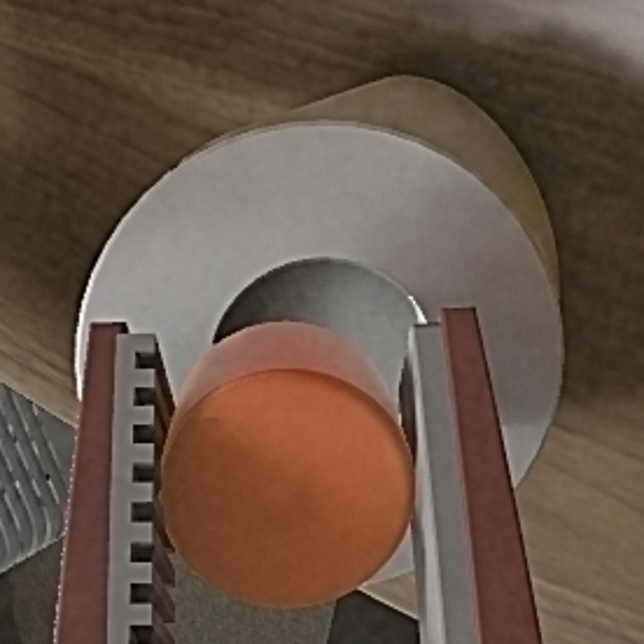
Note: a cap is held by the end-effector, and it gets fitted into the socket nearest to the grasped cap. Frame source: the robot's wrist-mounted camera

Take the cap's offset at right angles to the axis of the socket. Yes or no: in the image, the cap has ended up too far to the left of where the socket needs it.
Yes
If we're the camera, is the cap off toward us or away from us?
away from us
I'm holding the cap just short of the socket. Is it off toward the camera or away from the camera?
It's off away from the camera.
